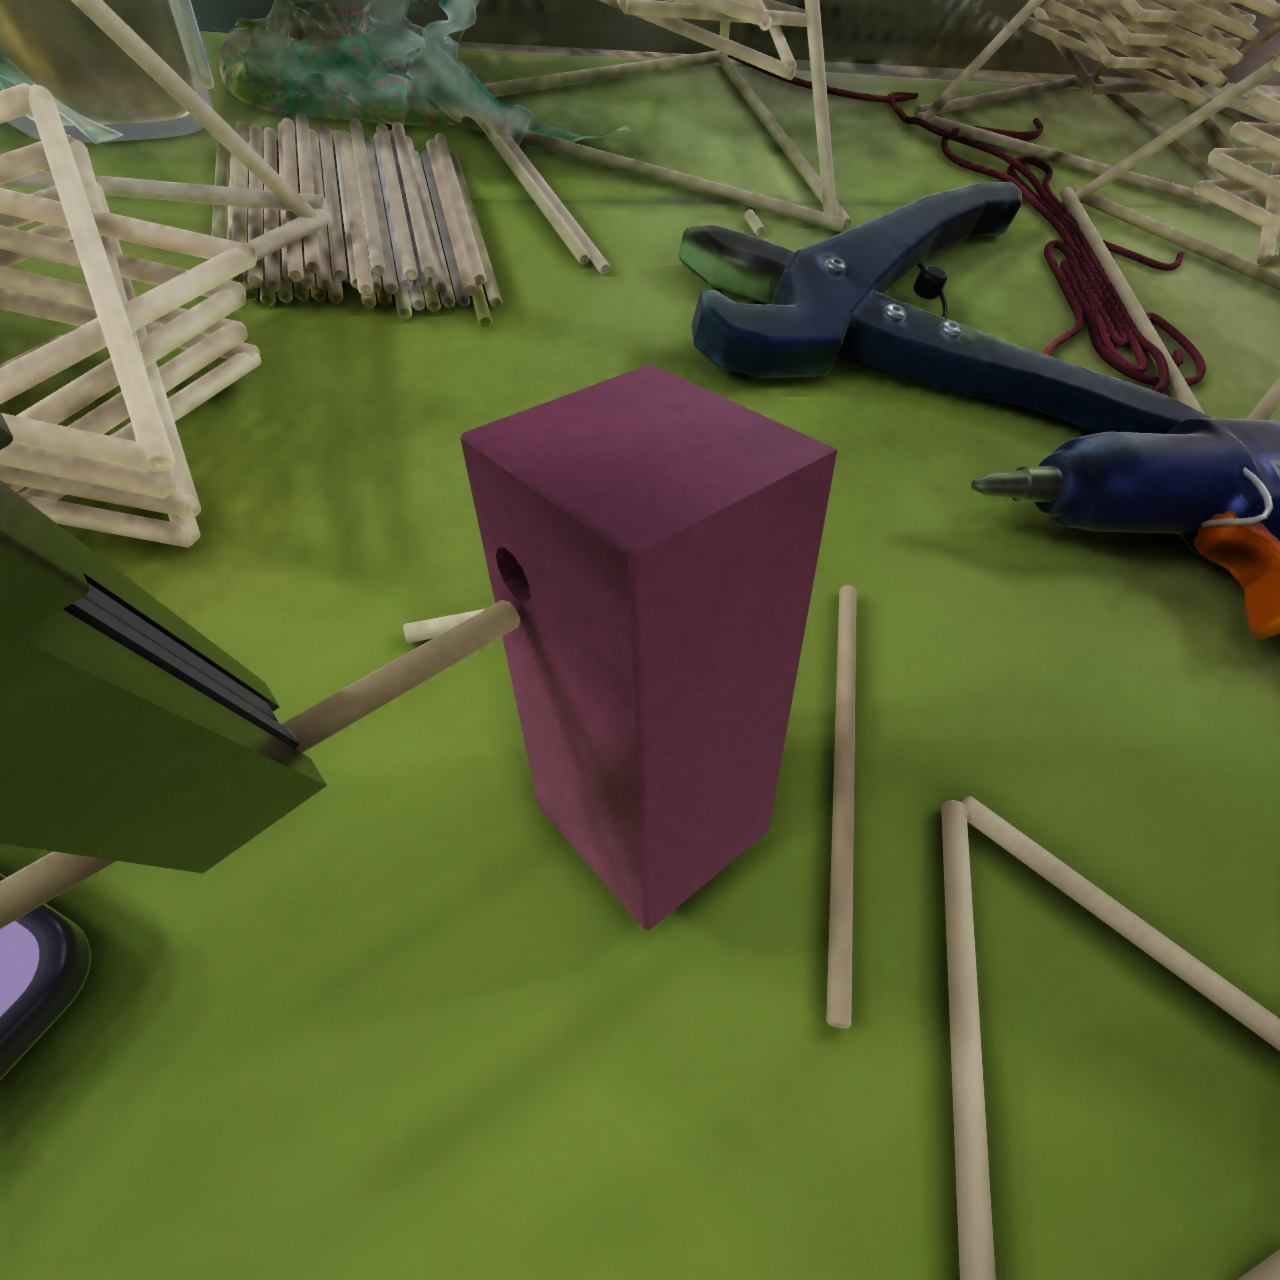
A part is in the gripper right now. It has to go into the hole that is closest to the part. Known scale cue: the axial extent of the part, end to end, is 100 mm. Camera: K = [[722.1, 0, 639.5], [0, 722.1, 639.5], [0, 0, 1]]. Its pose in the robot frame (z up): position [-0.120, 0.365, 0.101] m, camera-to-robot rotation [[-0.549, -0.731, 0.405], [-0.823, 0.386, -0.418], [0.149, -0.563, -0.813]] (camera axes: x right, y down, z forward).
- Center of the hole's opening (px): x=512, y=575
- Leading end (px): x=513, y=611
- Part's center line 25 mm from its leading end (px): x=337, y=712
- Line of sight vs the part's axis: 75 degrees
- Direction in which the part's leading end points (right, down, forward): [0.78, -0.50, 0.38]
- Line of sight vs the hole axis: 69 degrees
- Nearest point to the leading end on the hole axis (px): x=504, y=579
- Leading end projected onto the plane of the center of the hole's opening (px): x=521, y=607
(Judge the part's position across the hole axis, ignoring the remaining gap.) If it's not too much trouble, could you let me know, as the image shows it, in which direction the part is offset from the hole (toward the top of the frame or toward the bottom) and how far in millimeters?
Toward the bottom of the frame, 4.2 mm
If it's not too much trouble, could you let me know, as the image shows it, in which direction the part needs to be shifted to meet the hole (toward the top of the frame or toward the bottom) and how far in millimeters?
Toward the top of the frame, 4.2 mm
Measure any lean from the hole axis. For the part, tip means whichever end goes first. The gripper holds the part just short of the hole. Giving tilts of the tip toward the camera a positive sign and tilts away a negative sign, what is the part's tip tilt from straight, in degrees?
+4°
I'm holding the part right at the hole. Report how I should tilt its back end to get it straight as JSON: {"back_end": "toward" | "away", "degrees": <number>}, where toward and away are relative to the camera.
{"back_end": "toward", "degrees": 4}
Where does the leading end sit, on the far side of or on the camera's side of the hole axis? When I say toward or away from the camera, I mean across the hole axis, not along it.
Far side
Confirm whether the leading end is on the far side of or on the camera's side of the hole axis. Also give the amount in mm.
2.9 mm to the far side
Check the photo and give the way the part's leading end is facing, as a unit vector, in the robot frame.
[0.09, -0.99, 0.09]
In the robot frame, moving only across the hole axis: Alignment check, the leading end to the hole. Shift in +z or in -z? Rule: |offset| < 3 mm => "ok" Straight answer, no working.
+z
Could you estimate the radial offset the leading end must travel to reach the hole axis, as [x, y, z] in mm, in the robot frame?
[2.0, 0.2, 4.7]
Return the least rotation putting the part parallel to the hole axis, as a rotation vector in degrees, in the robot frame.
[5, 0, 0]
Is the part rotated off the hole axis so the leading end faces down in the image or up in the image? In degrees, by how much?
3 degrees up
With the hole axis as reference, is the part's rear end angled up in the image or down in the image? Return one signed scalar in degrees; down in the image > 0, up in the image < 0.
3
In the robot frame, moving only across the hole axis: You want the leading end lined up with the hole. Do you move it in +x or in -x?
+x
